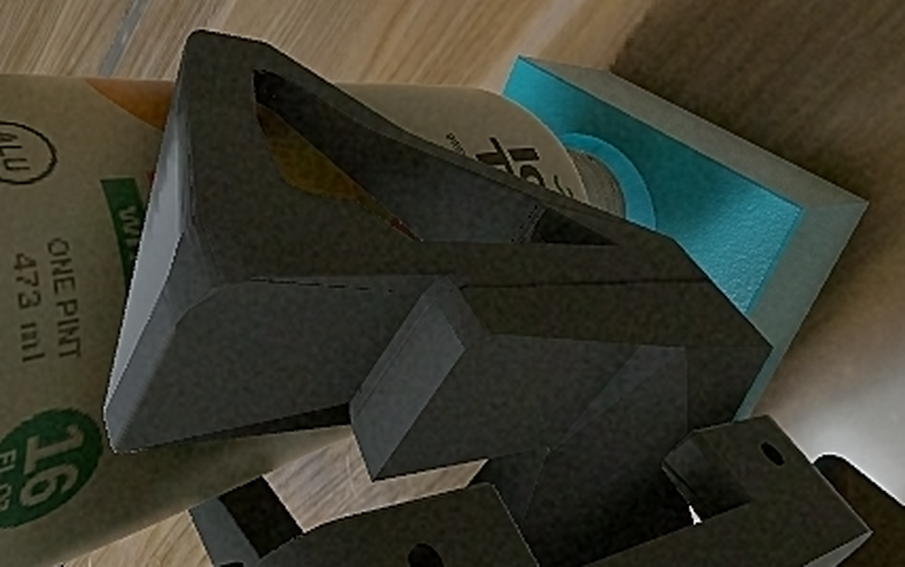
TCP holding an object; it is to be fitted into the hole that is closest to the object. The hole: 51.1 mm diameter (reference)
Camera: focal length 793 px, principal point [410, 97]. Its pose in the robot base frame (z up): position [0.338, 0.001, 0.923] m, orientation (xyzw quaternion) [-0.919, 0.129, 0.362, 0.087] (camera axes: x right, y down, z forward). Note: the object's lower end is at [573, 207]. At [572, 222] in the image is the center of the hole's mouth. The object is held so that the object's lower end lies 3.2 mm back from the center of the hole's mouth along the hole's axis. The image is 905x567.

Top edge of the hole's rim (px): [563, 134]
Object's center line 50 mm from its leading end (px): [465, 226]
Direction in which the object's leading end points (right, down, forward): [0.67, 0.01, 0.75]
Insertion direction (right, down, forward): [0.69, 0.07, 0.72]
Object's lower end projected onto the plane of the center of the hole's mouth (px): [579, 207]
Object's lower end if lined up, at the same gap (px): [566, 222]
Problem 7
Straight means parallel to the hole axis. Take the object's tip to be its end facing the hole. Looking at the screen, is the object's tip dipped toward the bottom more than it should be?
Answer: No
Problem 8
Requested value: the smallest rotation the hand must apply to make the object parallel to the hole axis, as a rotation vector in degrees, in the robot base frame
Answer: [-4, -1, 0]
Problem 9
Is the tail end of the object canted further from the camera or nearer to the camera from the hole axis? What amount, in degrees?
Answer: Nearer, 1°
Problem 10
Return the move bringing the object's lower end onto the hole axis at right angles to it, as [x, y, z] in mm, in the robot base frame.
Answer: [-3.4, -3.8, 0.0]
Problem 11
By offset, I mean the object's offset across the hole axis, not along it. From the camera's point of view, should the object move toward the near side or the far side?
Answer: Toward the far side.
